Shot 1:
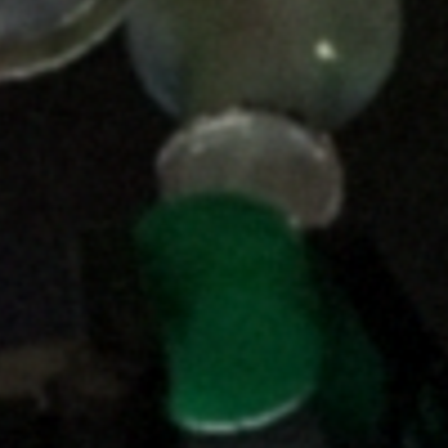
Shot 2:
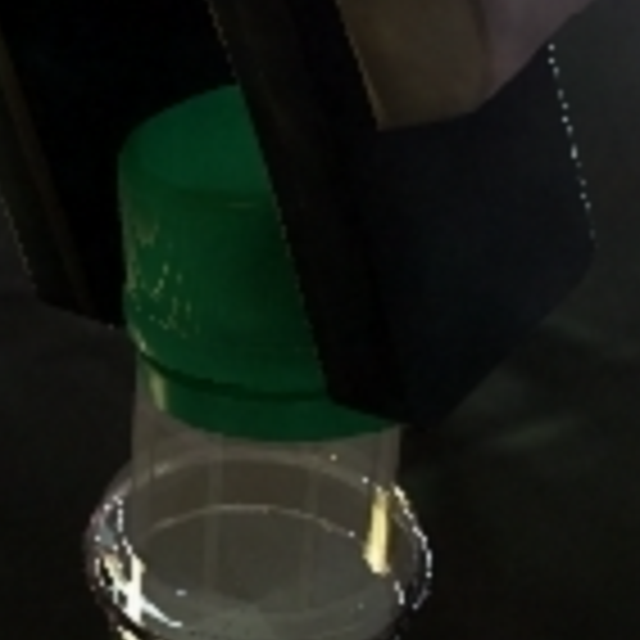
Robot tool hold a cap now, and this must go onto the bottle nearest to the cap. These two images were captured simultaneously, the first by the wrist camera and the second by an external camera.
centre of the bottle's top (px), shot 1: (243, 252)
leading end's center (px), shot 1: (208, 264)
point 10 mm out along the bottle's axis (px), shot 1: (239, 299)
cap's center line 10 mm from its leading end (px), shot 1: (219, 315)
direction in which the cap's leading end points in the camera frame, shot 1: [-0.02, -0.55, 0.83]
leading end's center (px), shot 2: (311, 363)
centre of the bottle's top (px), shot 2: (268, 381)
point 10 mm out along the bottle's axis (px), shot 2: (276, 270)
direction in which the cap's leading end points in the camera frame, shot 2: [0.10, 0.93, 0.34]
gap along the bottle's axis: 4.4 mm
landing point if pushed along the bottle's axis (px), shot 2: (308, 411)
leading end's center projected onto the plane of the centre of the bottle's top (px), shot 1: (210, 244)
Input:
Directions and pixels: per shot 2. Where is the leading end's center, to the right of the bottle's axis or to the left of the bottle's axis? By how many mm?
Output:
right, 3.1 mm
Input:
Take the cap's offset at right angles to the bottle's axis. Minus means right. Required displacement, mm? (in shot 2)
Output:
3.1 mm
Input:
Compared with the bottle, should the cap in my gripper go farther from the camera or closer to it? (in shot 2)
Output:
It should go farther from the camera.
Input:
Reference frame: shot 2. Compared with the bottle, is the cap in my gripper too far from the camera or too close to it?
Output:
It's too close to the camera.
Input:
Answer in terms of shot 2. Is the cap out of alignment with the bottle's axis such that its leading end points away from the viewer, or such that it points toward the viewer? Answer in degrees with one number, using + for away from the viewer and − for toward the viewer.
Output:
-9
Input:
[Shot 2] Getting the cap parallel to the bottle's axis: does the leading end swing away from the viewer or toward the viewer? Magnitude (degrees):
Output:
away, 9 deg
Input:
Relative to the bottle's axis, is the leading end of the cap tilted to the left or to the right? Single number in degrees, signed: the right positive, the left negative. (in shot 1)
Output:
-12
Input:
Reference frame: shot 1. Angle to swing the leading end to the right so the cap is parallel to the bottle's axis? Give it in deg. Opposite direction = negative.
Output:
12
